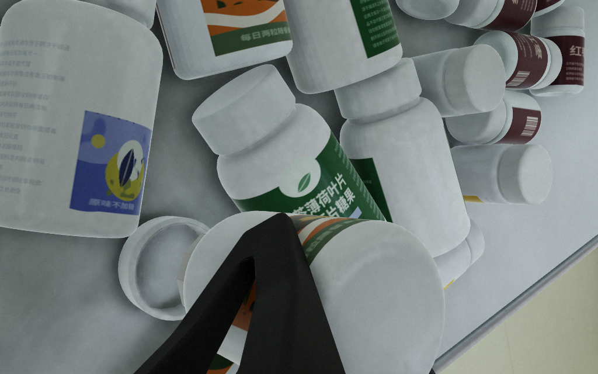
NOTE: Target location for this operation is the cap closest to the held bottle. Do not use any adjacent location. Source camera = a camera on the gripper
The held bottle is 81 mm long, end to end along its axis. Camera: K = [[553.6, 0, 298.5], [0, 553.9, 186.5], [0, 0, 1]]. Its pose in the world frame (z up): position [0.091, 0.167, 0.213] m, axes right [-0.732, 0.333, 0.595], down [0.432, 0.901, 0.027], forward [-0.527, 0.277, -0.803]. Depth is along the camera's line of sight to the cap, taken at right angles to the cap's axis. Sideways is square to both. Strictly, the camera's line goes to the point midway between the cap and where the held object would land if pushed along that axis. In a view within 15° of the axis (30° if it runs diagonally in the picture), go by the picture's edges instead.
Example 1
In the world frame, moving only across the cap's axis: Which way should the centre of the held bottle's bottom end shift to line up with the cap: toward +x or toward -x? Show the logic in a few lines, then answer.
Move toward the bottom of the picture ≈ 2.6 mm, along [0.73, 0.68, 0.00]
Move further from the camera ≈ -2.7 mm, along [-0.68, 0.73, 0.00]
x: 2.6 × 0.73 + -2.7 × -0.68 = 3.7 mm
Answer: +x

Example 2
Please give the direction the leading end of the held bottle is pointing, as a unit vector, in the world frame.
[0.00, 0.02, -1.00]

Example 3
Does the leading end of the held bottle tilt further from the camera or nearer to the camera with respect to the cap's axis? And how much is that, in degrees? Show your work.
If it were straight, the held bottle would be seen about 30° from end-on
It's seen about 29° from end-on
Its tail end leans 30 - 29 = 1° nearer to the camera, so its leading end points further from the camera
Answer: 1° further

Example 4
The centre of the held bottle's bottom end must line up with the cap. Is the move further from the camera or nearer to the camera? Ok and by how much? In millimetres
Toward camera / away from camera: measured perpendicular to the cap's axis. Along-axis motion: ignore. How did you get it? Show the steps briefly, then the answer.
Leading end at [222, 275], cap at [180, 269]
Gap along the axis ≈ 26.8 mm
Pushed straight in, it lands at [189, 264]
Its miss has a component of 6.3 px further from the camera
Scale that way ≈ 2.34 px/mm
Offset = 6.3 / 2.34 = 2.7 mm
Answer: 2.7 mm nearer

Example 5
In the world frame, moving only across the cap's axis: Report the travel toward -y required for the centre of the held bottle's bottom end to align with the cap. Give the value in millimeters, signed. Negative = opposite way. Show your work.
Move toward the bottom of the picture ≈ 2.6 mm, along [0.73, 0.68, 0.00]
Move further from the camera ≈ -2.7 mm, along [-0.68, 0.73, 0.00]
y: 2.6 × 0.68 + -2.7 × 0.73 = -0.2 mm
Answer: +0.2

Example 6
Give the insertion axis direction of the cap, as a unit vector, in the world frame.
[0.00, 0.00, -1.00]

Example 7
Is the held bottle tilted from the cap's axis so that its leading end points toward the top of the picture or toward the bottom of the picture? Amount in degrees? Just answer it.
1° down

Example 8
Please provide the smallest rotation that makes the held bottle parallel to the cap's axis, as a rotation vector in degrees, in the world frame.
[-1, 0, 0]

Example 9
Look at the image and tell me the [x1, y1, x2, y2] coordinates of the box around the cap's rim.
[135, 223, 221, 315]

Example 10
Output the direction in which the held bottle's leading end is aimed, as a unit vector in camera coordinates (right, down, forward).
[-0.58, -0.01, 0.81]

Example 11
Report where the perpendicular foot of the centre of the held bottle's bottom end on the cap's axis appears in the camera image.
[213, 280]

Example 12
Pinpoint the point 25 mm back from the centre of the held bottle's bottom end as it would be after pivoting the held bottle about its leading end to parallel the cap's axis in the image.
[261, 288]

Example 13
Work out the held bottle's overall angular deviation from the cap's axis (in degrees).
1
